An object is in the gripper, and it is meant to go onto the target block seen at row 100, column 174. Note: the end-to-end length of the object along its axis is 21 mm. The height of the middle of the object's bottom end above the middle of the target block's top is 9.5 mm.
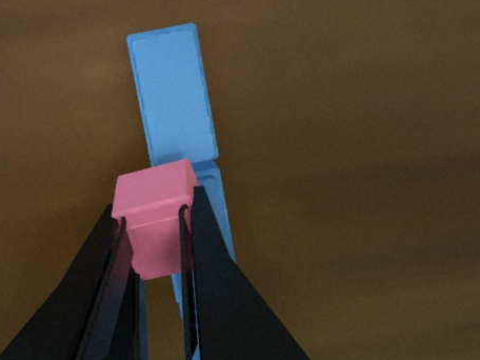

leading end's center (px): [164, 195]
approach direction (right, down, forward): [-0.04, -0.16, 0.99]
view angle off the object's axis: 38 degrees
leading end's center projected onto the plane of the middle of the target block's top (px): [162, 186]

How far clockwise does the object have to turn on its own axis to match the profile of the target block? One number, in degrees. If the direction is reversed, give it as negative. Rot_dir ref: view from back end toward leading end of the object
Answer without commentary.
8

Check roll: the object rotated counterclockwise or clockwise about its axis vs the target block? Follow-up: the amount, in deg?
counterclockwise, 8 degrees

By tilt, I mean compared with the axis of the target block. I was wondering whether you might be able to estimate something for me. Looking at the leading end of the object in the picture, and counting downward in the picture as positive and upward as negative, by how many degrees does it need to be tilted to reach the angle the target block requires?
+22°

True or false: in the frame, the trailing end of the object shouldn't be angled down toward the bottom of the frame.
True

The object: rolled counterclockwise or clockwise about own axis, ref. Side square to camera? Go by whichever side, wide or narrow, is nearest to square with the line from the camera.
counterclockwise

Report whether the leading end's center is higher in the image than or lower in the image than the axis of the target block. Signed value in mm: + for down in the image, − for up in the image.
24.7

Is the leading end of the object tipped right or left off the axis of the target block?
right

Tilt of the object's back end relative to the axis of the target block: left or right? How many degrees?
left, 4 degrees
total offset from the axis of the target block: 24.9 mm
